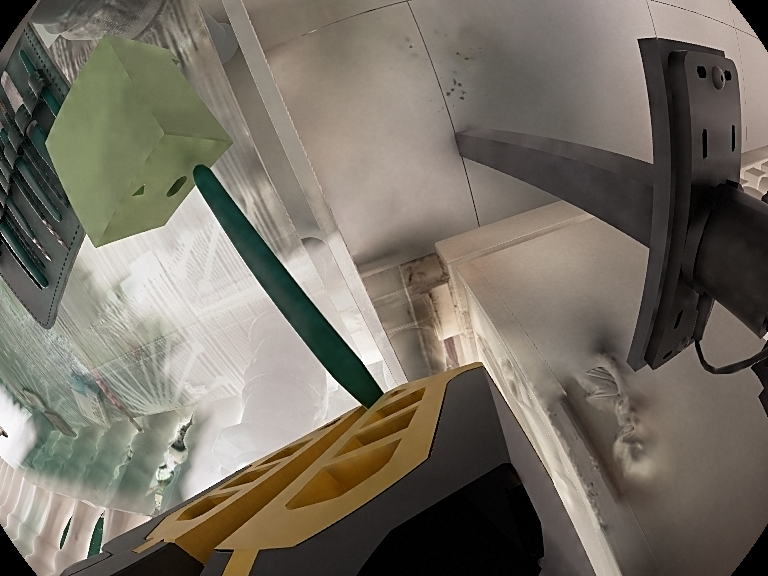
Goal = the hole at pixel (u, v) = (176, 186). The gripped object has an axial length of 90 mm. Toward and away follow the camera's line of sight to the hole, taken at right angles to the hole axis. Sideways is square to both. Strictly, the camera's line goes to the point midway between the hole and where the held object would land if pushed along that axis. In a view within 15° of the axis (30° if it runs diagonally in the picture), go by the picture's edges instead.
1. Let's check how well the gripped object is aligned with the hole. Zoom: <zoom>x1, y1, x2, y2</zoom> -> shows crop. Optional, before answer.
<zoom>100, 50, 290, 240</zoom>
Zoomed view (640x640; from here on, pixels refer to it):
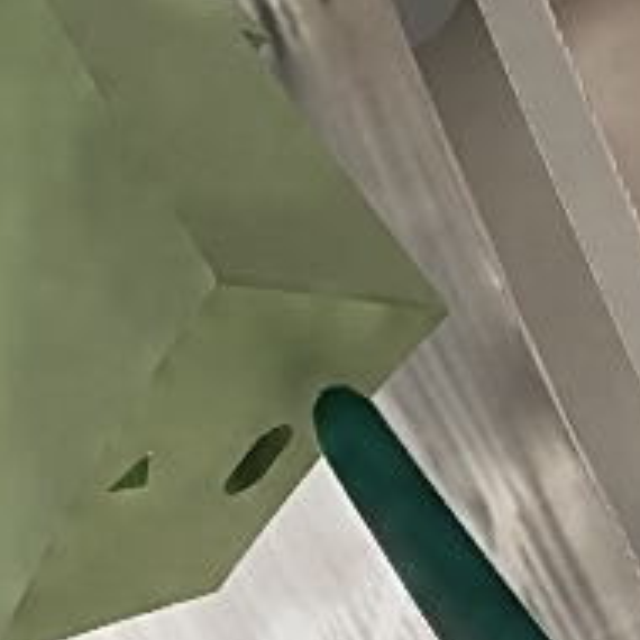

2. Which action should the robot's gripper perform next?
Swing the gripped object's back end 3 degrees to the right and 4 degrees further from the camera, pivoting on its leading end. Move the gripped object 0.0071 m to the left and 0.0062 m further from the camera. Then slide it straight in.

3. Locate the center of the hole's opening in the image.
(258, 460)

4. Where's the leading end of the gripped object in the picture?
(327, 394)

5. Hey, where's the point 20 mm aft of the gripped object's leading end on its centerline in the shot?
(466, 603)

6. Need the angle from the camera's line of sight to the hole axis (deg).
66 degrees

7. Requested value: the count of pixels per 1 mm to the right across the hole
12.7

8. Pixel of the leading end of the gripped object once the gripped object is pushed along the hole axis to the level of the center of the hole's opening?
(312, 374)

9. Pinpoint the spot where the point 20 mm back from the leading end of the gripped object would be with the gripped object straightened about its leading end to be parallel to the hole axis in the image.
(480, 598)
